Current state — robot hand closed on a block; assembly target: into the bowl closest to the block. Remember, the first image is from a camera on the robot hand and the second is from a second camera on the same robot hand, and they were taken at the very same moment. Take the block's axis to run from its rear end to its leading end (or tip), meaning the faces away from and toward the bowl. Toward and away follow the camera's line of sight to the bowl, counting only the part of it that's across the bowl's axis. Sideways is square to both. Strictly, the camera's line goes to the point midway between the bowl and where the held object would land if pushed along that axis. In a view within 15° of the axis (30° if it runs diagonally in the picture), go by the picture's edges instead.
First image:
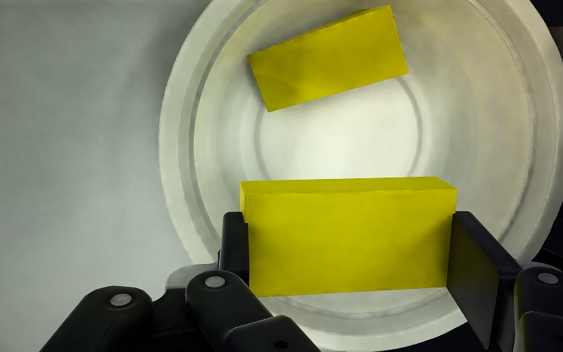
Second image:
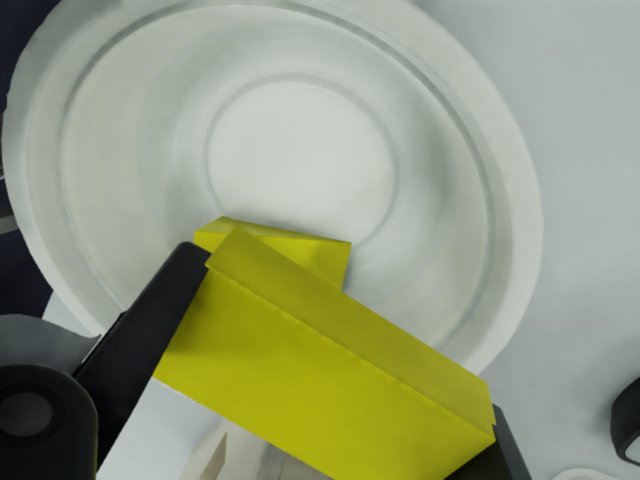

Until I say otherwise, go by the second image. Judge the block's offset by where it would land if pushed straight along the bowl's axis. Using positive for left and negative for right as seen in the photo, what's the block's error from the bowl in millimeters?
-25.0 mm

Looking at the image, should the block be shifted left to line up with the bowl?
Yes

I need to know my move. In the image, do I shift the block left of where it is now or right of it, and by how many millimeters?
Left of it, 25.0 mm

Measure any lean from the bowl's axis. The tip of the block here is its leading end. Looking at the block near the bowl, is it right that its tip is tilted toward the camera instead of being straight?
No

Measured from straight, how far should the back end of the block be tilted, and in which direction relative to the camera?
5°, away from the camera

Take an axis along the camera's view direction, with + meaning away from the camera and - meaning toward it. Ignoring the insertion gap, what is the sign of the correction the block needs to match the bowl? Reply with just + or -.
+
